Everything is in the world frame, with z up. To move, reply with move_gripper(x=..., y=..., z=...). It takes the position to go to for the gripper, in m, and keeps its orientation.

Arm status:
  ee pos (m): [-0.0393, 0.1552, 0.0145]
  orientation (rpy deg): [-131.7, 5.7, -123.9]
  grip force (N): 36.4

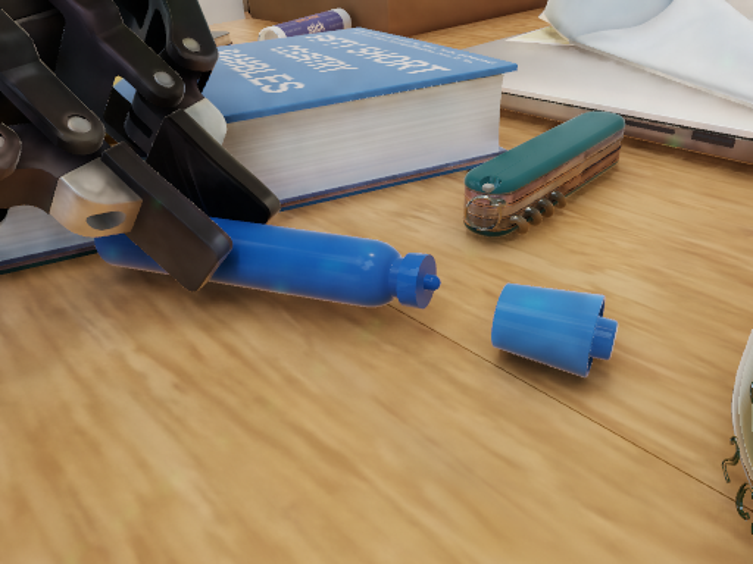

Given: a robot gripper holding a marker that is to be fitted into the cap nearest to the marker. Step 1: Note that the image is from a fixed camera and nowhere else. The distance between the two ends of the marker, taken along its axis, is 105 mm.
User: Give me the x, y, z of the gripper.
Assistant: [-0.0393, 0.1552, 0.0145]
